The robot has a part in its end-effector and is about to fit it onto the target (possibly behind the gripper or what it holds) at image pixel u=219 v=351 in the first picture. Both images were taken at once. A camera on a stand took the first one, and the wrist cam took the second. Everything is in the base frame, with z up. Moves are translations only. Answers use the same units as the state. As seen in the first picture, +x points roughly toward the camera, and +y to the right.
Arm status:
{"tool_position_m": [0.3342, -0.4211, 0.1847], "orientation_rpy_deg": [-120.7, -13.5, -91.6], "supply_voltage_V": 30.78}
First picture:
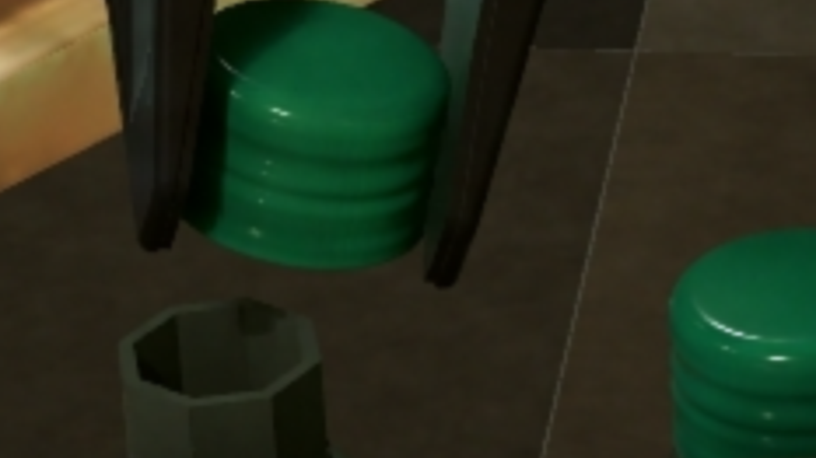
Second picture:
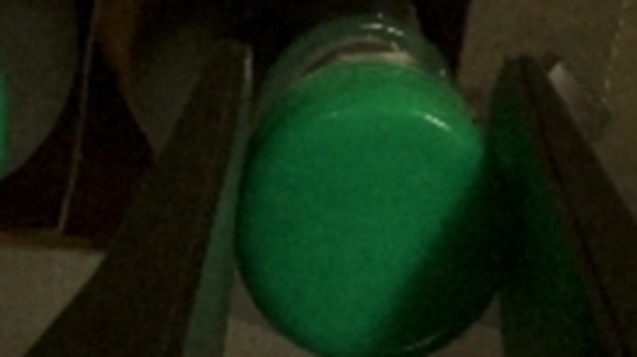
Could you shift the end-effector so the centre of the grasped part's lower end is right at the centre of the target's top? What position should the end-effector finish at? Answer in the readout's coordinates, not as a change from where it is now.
[0.3338, -0.4294, 0.1689]
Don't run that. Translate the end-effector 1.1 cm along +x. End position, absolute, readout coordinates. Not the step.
[0.3452, -0.4211, 0.1847]
